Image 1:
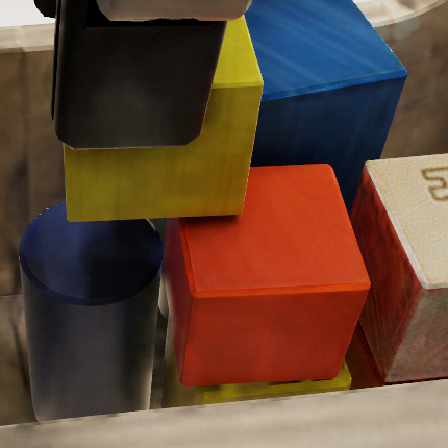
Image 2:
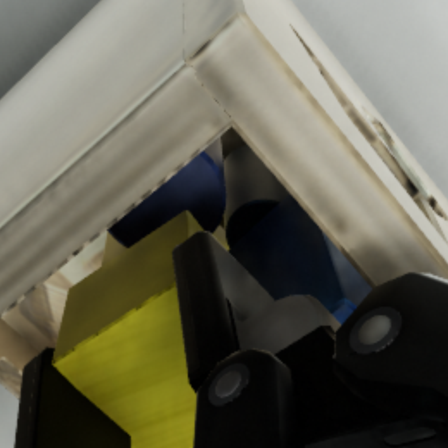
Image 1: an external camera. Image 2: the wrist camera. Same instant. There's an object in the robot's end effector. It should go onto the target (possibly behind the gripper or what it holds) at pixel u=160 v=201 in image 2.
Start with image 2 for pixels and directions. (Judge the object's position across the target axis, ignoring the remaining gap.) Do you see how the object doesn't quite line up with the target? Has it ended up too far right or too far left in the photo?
It's ended up too far right.
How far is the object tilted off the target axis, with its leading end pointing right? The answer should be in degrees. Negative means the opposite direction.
-0.8
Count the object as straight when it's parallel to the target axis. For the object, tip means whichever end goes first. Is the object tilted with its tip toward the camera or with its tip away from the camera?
It's tilted 1.6° with its tip away from the camera.
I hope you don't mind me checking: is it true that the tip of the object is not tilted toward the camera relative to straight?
Yes
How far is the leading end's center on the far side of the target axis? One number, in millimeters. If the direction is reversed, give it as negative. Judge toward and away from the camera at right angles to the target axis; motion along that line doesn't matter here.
10.1
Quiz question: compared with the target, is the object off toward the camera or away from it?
Away from it
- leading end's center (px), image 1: [147, 161]
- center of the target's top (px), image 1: [90, 245]
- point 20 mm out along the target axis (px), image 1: [90, 174]
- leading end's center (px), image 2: [169, 302]
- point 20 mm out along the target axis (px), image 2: [158, 241]
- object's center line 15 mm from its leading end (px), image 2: [169, 341]
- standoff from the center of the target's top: 26.7 mm
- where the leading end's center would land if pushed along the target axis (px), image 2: [171, 242]
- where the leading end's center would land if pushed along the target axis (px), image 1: [140, 259]
